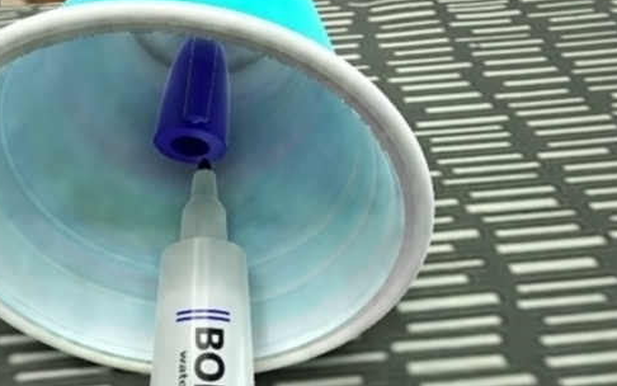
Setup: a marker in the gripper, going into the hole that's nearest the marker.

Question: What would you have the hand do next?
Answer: Swing the marker's tail end 3° left and 10° to the far side, pivoting on its leading end. Move the marker 4.7 mm left and 3.6 mm to the far side. Then slide it straight in.
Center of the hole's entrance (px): [190, 146]
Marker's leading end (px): [204, 158]
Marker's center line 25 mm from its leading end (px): [204, 218]
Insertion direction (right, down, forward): [0.10, -0.79, 0.61]
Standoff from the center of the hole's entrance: 7.4 mm
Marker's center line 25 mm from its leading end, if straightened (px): [197, 229]
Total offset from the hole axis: 6.0 mm
